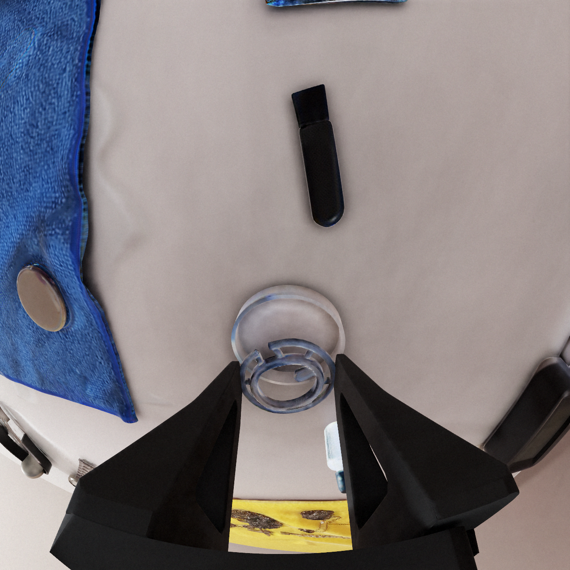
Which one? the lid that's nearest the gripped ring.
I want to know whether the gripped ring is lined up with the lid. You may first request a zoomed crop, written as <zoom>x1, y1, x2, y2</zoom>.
<zoom>180, 250, 360, 430</zoom>
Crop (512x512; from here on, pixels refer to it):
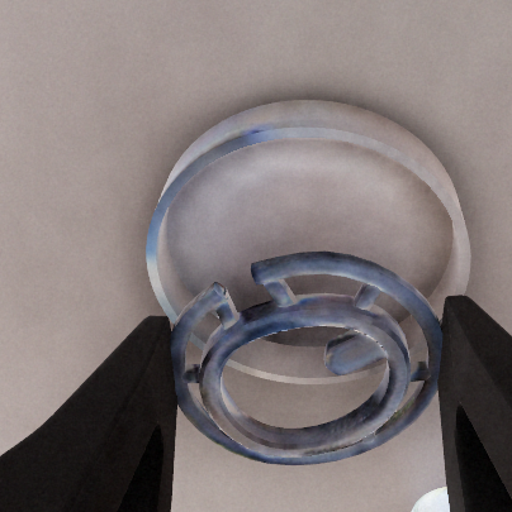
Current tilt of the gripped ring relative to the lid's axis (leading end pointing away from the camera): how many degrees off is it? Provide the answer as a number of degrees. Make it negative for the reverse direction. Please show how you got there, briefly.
If it were straight, the gripped ring would be seen about 44° from end-on
It's seen about 43° from end-on
Its rear end leans 44 - 43 = 1° closer to the camera, so its leading end points farther from the camera
Answer: +1
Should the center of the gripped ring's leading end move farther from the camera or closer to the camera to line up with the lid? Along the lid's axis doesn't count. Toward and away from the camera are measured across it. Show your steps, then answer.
Leading end at [301, 363], lid at [307, 270]
Gap along the axis ≈ 12.3 mm
Pushed straight in, it lands at [304, 306]
Its miss has a component of 36.1 px farther from the camera
Scale that way ≈ 5.2 px/mm
Offset = 36.1 / 5.2 = 6.9 mm
Answer: closer
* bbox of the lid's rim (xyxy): [156, 137, 459, 378]
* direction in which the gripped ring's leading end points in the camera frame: [-0.01, -0.42, 0.91]
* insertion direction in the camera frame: [0.04, -0.44, 0.90]
